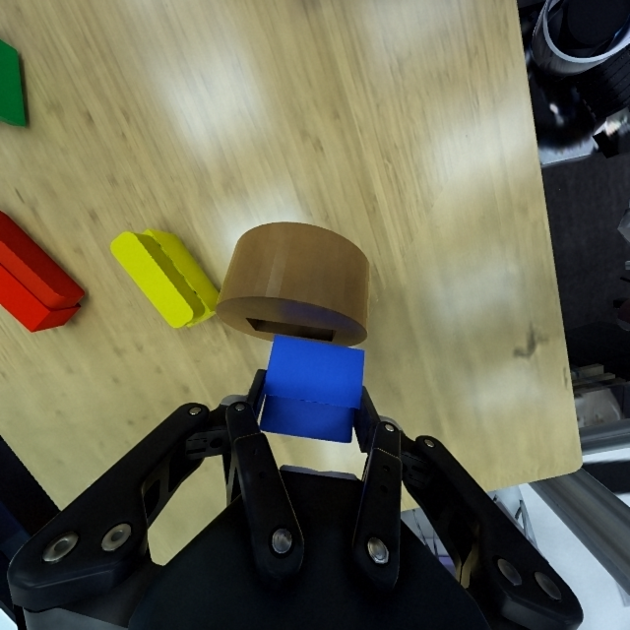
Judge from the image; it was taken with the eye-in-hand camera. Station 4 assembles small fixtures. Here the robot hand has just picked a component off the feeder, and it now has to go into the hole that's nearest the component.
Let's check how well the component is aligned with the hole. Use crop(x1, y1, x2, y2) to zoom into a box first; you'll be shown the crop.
crop(230, 180, 490, 440)
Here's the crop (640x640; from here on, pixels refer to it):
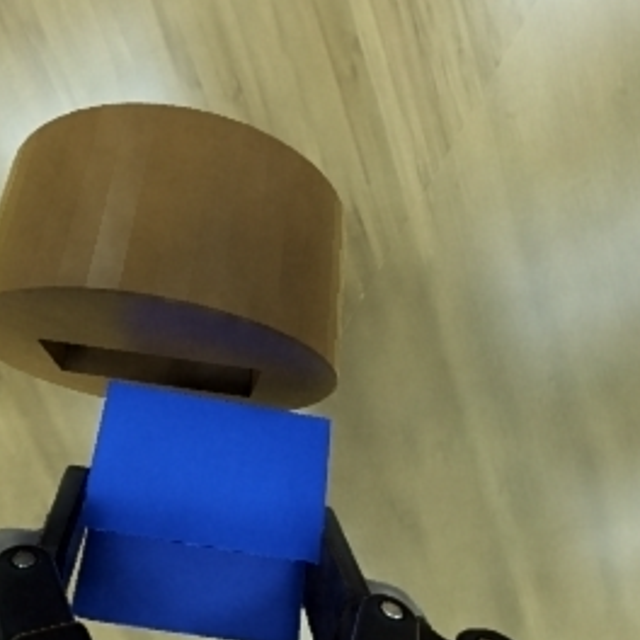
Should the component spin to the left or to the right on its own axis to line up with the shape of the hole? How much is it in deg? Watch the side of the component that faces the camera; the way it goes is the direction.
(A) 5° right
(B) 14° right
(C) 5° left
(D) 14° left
C
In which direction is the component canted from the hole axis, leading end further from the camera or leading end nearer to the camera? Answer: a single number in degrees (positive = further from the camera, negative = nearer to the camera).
-1
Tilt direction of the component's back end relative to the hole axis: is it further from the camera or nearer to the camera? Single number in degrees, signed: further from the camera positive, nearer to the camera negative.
1
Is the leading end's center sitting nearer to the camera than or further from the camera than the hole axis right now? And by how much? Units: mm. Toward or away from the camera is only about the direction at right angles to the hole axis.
Unclear from this view: somewhere between 2.0 mm nearer and 9.0 mm further. A closer look or another angle would help.
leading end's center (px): (214, 410)
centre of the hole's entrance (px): (152, 370)
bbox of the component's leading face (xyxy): [109, 380, 332, 435]
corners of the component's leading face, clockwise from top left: (109, 380), (332, 419), (300, 435), (113, 403)
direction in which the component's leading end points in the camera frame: [0.15, -0.93, 0.35]
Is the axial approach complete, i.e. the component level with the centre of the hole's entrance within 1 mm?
no
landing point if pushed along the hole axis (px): (218, 382)
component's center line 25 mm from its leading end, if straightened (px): (203, 495)
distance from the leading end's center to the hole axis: 20.8 mm
